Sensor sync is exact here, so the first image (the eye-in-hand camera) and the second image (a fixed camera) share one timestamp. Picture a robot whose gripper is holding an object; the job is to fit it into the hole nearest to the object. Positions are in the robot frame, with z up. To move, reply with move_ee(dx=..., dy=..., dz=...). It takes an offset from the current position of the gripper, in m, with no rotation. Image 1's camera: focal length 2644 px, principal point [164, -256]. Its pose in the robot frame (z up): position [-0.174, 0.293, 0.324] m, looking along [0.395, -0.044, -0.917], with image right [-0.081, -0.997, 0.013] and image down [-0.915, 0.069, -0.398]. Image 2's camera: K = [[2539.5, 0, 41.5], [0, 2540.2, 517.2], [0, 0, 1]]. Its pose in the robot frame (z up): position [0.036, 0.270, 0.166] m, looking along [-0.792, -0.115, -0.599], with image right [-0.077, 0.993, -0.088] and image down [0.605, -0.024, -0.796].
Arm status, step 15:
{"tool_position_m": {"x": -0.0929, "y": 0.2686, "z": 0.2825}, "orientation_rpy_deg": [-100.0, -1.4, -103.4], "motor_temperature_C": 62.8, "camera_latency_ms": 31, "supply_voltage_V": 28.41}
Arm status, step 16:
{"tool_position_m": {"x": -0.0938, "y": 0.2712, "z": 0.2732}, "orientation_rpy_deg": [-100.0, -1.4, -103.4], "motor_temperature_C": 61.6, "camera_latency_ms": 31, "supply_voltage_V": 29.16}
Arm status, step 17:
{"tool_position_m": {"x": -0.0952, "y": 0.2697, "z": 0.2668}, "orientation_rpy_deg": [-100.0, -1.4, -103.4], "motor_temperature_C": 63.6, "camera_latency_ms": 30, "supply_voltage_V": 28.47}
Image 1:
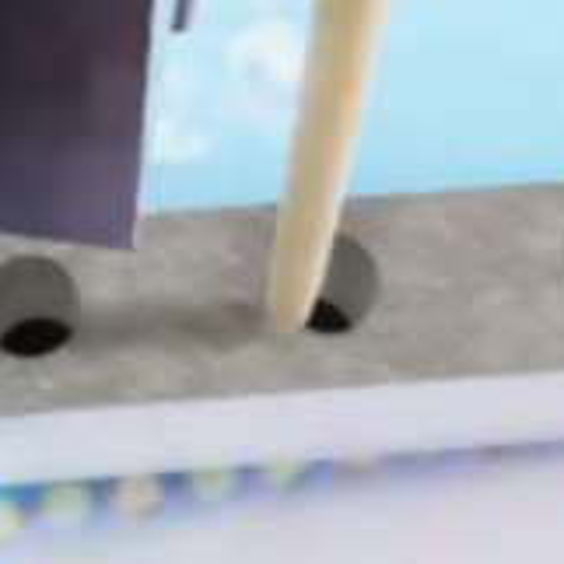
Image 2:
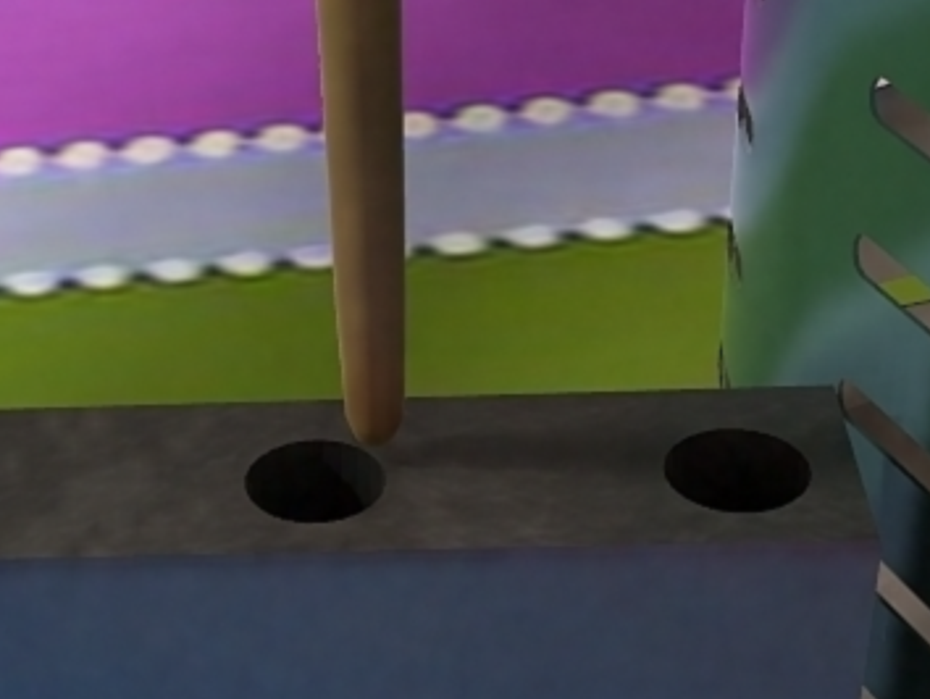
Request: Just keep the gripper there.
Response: move_ee(dx=0.0000, dy=0.0000, dz=0.0000)
